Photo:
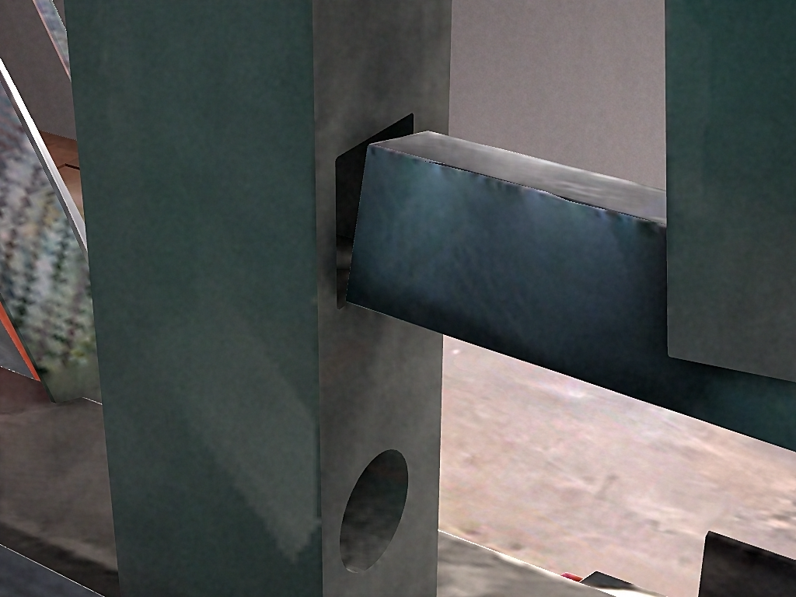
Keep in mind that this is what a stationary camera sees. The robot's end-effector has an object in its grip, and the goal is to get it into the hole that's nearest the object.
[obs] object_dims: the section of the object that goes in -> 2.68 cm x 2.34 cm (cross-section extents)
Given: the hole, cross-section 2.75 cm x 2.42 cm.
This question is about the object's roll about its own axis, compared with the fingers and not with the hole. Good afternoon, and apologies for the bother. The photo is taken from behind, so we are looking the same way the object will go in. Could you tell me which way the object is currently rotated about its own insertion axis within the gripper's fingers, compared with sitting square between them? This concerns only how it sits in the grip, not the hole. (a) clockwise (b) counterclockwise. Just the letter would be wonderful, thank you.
a
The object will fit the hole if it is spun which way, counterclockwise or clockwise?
counterclockwise
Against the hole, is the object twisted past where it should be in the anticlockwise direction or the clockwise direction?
clockwise
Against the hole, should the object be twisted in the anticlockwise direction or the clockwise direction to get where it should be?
anticlockwise
